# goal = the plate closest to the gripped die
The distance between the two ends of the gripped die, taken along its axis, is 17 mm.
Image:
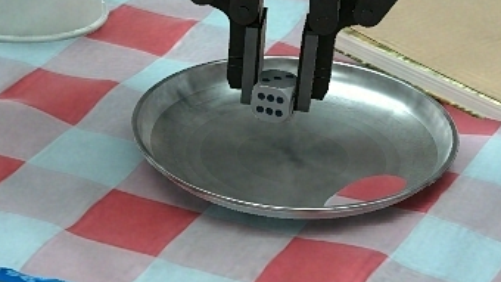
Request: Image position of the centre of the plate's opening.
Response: (295, 129)
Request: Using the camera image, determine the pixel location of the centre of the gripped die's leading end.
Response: (274, 114)
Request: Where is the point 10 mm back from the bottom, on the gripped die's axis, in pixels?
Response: (276, 93)
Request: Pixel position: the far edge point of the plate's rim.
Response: (299, 61)
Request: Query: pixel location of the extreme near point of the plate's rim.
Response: (291, 207)
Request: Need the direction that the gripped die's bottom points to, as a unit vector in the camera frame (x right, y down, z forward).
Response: [-0.11, 0.87, 0.49]
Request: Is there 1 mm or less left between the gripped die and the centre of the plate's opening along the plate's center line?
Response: No
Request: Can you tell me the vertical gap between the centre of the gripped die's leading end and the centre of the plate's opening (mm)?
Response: 2.9
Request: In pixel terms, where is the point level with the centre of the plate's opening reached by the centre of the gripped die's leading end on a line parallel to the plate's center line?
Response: (273, 120)
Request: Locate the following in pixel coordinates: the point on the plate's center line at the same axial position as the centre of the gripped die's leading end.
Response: (296, 123)
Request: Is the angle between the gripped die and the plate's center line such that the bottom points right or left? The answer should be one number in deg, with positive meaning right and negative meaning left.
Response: -1
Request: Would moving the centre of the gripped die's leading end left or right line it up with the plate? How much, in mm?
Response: 9.5 mm right
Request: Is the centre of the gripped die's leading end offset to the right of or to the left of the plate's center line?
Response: Left
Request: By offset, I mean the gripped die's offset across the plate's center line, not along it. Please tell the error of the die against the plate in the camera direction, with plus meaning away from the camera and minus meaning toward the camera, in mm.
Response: +7.2 mm
